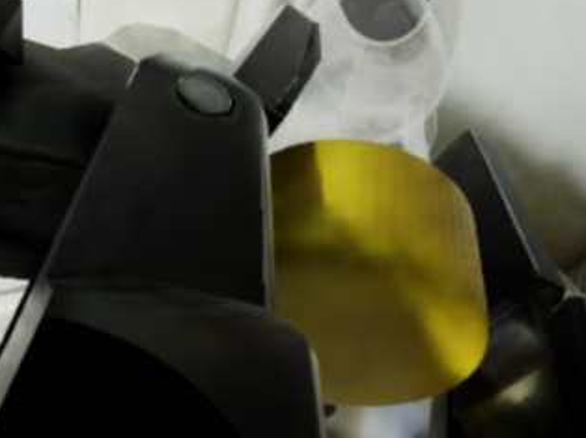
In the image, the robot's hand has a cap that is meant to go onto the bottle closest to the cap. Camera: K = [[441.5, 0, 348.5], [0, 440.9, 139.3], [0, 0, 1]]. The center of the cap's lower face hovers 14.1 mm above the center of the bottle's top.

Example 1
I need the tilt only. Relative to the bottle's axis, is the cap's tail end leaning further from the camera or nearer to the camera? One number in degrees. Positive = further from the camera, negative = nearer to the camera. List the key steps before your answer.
If it were straight, the cap would be seen about 49° from end-on
It's seen about 50° from end-on
Its tail end leans 50 - 49 = 1° further from the camera, so its leading end points nearer to the camera
Final answer: 1
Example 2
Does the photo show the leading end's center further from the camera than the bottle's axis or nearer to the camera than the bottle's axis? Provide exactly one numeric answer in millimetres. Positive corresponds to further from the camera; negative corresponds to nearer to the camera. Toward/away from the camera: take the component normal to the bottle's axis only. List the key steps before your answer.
Leading end at (349,232), bottle at (345,185)
Gap along the axis ≈ 14.1 mm
Pushed straight on, it lands at (357,168)
Its miss has a component of 18.1 px nearer to the camera
Scale that way ≈ 4.31 px/mm
Offset = 18.1 / 4.31 = 4.2 mm
Final answer: -4.2
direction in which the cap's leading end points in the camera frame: [0.09, -0.61, 0.79]
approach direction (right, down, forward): [0.09, -0.60, 0.79]
